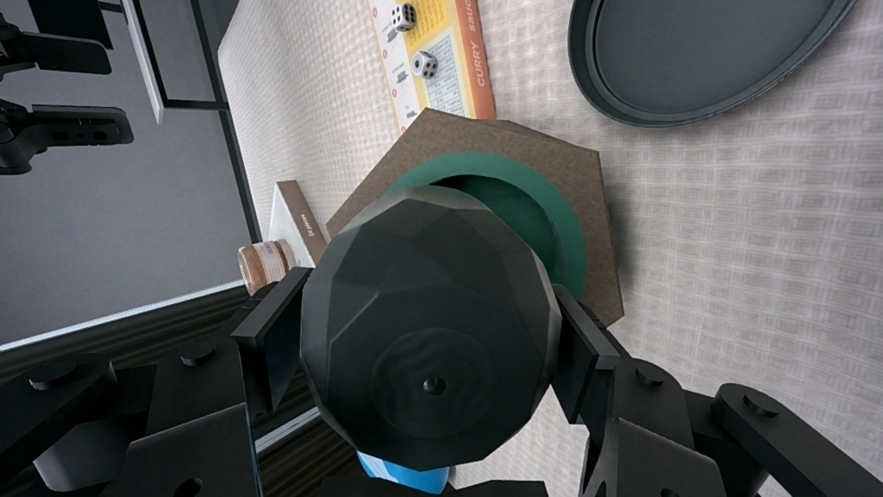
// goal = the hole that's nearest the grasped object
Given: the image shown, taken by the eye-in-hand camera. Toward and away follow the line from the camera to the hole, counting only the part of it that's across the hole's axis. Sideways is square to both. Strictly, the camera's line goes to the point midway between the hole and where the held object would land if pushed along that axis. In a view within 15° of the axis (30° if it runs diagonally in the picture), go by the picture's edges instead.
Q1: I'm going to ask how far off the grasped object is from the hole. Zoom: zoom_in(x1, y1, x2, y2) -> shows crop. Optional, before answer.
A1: zoom_in(210, 57, 650, 497)
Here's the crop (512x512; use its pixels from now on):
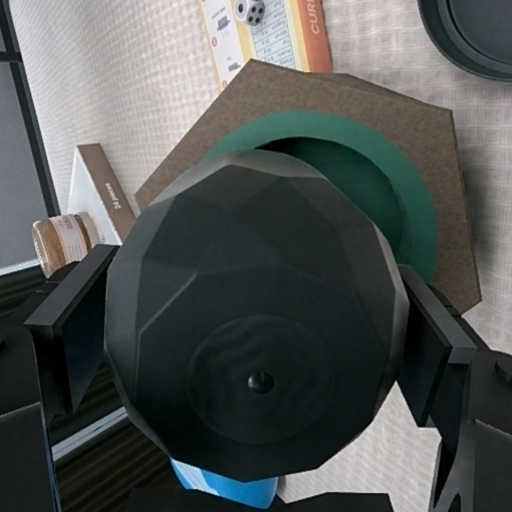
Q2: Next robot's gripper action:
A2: Tilt the grasped object's back end 12° left and 6° away from the camera, pivoting on its leading end. Shift the grasped object 13.6 mm right and 7.1 mm toward the camera. Then guide it straight in.
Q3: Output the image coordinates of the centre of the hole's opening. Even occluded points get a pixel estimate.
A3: [299, 245]
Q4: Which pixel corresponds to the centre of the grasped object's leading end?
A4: [253, 256]
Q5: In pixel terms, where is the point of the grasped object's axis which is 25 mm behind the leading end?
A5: [255, 286]
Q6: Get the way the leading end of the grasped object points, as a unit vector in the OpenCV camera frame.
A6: [-0.06, -0.25, 0.97]
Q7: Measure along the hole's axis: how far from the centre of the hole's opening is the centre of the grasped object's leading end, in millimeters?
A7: 11.0 mm
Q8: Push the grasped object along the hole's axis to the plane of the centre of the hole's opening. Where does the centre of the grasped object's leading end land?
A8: [259, 246]
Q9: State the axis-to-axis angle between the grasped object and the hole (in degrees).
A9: 14
